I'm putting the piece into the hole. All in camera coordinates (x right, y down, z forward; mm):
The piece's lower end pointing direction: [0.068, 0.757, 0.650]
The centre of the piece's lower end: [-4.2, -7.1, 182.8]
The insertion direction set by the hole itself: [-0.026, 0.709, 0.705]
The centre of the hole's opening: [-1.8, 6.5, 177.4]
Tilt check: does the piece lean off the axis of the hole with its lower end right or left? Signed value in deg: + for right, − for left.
5
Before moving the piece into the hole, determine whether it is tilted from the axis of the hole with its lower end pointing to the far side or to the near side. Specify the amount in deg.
4° to the near side
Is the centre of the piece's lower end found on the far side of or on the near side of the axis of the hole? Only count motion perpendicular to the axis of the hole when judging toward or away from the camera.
far side
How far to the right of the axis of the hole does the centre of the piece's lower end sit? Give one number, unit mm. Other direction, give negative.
-2.6
